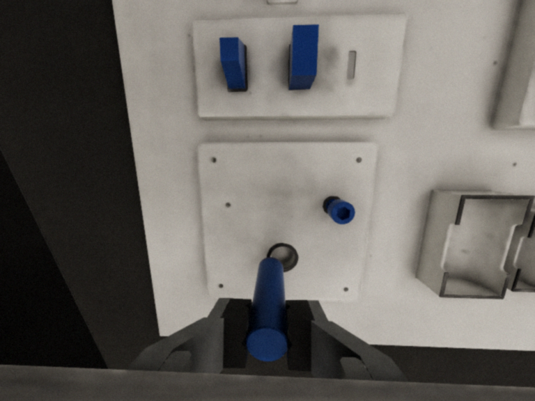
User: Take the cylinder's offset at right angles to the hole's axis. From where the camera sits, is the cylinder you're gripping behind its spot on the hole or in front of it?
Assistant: Behind

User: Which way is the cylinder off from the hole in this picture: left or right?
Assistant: left

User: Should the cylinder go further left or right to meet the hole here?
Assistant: right

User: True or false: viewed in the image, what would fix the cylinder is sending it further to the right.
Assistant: True
